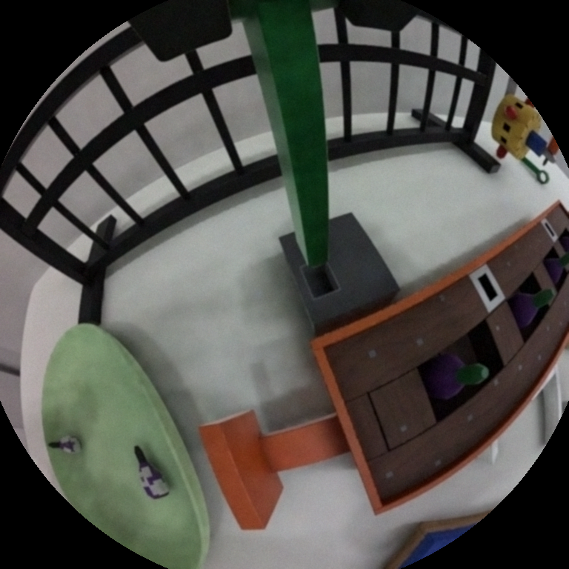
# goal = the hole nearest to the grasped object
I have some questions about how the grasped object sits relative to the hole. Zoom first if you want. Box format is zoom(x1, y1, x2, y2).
zoom(220, 140, 420, 340)
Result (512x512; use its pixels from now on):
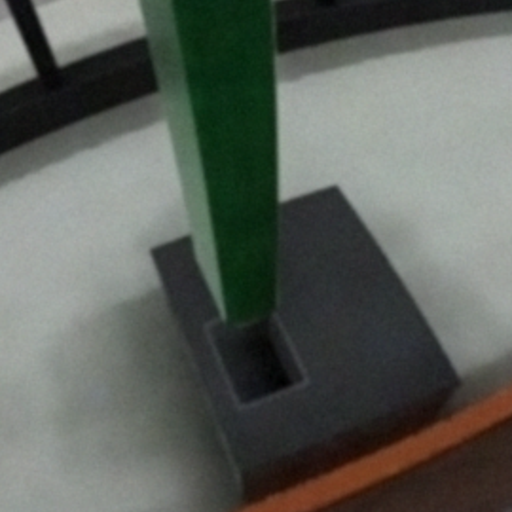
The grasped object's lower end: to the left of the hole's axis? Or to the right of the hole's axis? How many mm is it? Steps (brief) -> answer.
Leading end at [238, 305], hole at [255, 352]
Gap along the axis ≈ 20.9 mm
Pushed straight in, it lands at [246, 375]
Its miss has a component of 10.5 px left
Scale that way ≈ 6.48 px/mm
Offset = 10.5 / 6.48 = 1.6 mm
So: 1.6 mm left
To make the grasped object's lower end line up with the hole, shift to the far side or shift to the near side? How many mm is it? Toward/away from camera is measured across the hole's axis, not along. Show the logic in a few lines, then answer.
Leading end at [238, 305], hole at [255, 352]
Gap along the axis ≈ 20.9 mm
Pushed straight in, it lands at [246, 375]
Its miss has a component of 22.0 px to the near side
Scale that way ≈ 5.91 px/mm
Offset = 22.0 / 5.91 = 3.7 mm
So: 3.7 mm to the far side
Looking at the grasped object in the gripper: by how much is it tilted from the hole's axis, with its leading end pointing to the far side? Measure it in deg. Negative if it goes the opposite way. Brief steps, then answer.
If it were straight, the grasped object would be seen about 31° from end-on
It's seen about 31° from end-on
Its upper end leans 31 - 31 = 0°
So: 0
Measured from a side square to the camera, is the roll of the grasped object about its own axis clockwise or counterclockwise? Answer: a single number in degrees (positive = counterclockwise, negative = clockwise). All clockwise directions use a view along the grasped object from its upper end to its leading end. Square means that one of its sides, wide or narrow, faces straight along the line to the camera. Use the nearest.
17
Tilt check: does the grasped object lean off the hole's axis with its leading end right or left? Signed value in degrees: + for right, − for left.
0
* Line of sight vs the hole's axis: 26°
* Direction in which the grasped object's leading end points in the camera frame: [0.17, 0.42, 0.89]
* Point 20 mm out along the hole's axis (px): [249, 282]
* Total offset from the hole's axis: 4.1 mm
